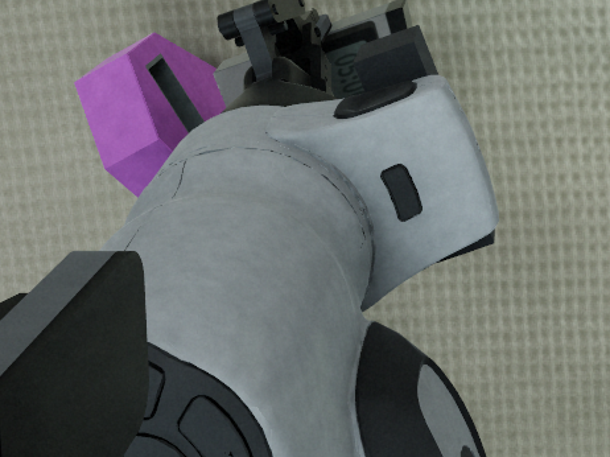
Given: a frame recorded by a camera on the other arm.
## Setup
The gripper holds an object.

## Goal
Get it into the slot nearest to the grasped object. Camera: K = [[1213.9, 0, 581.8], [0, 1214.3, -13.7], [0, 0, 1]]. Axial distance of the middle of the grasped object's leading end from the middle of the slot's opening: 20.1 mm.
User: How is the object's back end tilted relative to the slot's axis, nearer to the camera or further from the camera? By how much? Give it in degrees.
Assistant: 0 degrees
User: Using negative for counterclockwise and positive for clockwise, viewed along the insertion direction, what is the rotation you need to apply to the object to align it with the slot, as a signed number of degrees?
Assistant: +2°
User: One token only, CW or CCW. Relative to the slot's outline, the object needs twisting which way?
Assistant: CW
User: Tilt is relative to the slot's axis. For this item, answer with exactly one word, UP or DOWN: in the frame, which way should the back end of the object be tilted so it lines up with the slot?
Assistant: UP
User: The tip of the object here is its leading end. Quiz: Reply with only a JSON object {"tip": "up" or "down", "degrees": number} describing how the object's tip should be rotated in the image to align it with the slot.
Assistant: {"tip": "down", "degrees": 12}
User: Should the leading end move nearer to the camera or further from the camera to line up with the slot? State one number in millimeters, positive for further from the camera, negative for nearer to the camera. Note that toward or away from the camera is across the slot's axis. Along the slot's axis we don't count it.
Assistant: -6.1
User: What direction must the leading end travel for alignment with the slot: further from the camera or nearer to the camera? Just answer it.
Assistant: Nearer
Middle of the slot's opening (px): [185, 110]
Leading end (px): [235, 113]
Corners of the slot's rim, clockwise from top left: [148, 69], [162, 57], [221, 149], [209, 164]
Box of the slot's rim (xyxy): [148, 57, 221, 164]
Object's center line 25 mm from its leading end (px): [280, 99]
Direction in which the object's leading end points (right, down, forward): [-0.96, 0.29, 0.03]
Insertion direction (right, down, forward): [-0.88, 0.48, 0.04]
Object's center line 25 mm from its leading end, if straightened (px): [276, 90]
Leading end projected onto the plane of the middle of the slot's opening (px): [202, 131]
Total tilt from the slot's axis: 12 degrees
